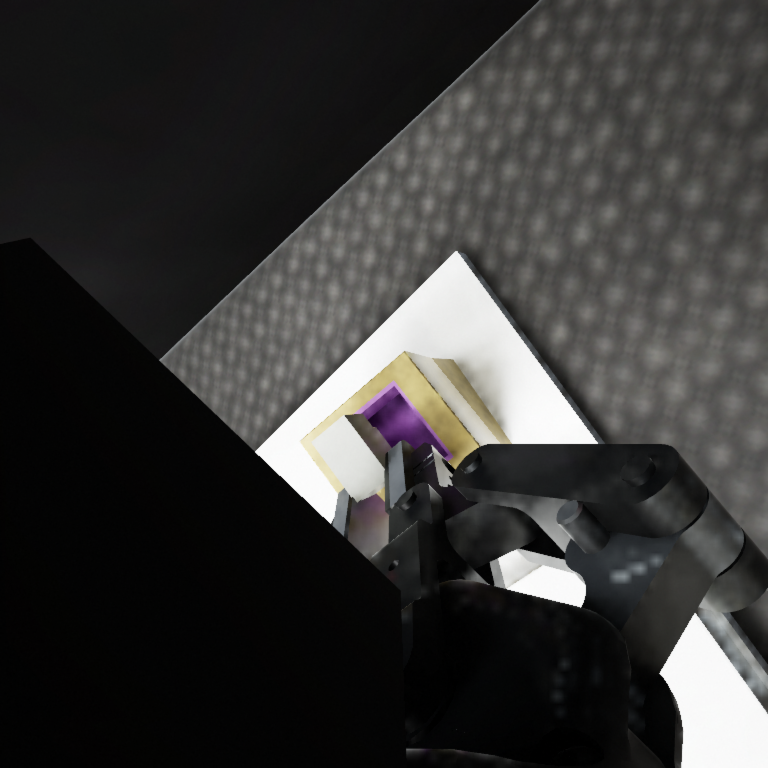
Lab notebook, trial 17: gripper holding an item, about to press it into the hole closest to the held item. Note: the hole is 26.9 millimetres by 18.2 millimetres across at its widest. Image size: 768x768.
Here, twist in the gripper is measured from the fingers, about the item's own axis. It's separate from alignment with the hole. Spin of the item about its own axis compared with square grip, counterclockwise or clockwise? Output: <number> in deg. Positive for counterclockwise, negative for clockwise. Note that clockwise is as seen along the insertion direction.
-1
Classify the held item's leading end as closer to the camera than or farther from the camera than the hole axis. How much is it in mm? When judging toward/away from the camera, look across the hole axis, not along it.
farther, 7.0 mm
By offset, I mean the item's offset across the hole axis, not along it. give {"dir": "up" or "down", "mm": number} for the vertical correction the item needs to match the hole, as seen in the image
{"dir": "up", "mm": 2.6}
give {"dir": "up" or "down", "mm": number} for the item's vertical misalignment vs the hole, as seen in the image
{"dir": "down", "mm": 2.6}
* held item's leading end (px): (378, 451)
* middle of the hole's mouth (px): (398, 438)
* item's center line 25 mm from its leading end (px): (351, 458)
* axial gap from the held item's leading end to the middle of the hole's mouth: 0.7 mm
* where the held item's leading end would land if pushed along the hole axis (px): (378, 451)
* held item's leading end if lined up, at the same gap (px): (397, 438)
